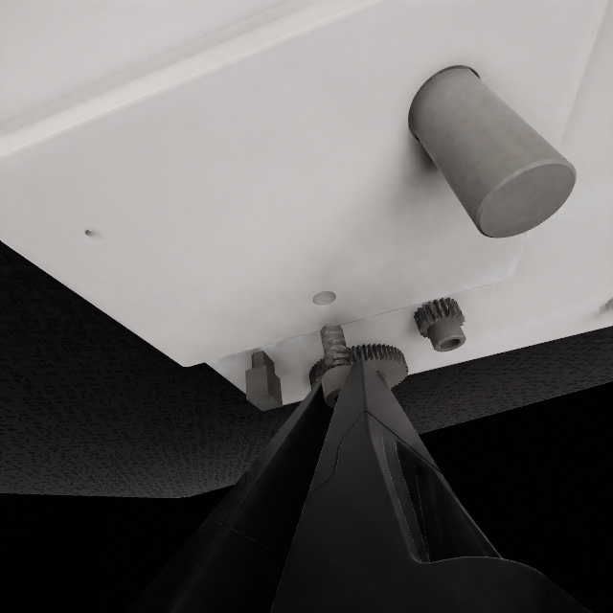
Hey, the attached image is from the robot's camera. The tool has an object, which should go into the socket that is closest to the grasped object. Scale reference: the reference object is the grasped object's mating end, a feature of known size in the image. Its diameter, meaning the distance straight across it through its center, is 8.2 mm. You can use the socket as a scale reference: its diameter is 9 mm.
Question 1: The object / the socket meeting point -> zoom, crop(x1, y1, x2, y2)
crop(240, 270, 400, 430)
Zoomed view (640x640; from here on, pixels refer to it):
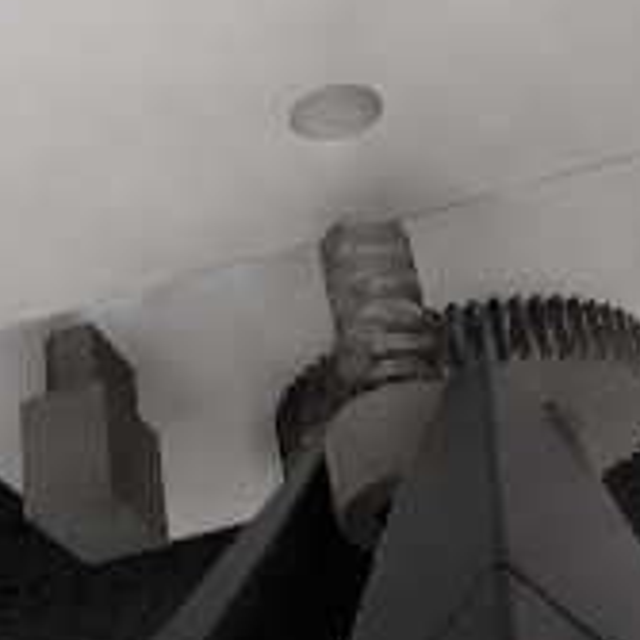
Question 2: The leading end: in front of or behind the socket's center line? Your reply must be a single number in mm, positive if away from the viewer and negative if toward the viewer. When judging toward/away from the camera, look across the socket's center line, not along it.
0.0
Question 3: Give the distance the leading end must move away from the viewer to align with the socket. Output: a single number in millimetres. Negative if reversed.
0.0
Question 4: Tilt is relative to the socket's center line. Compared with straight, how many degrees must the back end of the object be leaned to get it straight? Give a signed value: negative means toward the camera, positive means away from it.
+11°
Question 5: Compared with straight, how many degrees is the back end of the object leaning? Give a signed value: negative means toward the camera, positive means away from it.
-11°
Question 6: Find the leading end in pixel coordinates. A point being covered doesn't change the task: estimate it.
(363, 243)
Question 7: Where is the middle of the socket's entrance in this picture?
(336, 115)
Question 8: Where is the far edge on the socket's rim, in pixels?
(341, 141)
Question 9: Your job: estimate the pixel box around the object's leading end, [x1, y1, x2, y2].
[319, 212, 407, 273]
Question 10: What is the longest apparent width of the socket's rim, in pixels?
92 px
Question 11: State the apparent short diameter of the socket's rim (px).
55 px
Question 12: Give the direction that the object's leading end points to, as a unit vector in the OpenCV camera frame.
[-0.10, -0.67, 0.73]
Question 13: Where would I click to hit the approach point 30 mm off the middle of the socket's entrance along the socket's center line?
(395, 394)
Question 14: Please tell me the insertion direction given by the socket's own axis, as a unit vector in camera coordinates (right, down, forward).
[-0.14, -0.80, 0.58]
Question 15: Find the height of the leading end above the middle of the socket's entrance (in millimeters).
14.9 mm
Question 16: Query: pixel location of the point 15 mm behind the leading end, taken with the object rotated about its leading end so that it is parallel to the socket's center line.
(395, 393)
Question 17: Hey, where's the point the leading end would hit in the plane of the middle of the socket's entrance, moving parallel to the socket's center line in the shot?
(336, 115)
